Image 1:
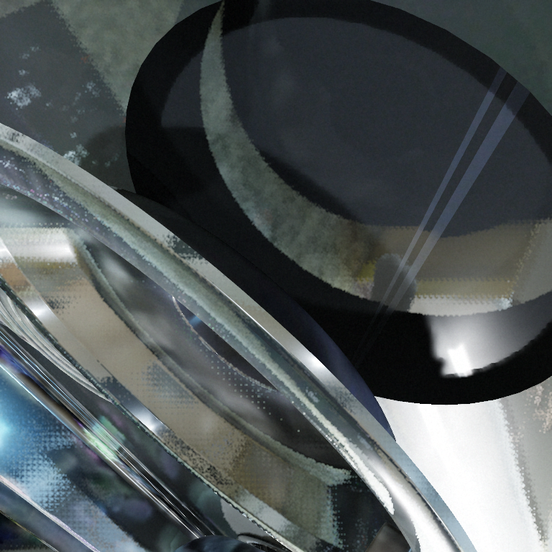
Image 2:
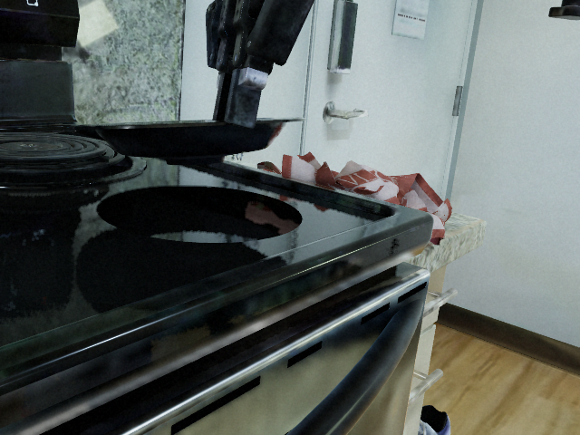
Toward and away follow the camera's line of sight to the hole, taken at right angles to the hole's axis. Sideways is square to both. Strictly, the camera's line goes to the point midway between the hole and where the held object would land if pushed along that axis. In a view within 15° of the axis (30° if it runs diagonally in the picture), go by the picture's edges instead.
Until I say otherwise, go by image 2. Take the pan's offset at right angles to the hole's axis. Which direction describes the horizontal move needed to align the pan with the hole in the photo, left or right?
Right

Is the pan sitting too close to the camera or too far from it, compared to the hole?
Too far

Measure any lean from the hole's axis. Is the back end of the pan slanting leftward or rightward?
It slants leftward.

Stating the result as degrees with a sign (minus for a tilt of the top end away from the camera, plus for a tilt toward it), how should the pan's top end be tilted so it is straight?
+6°

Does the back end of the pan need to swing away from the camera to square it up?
No

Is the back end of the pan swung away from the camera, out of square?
Yes
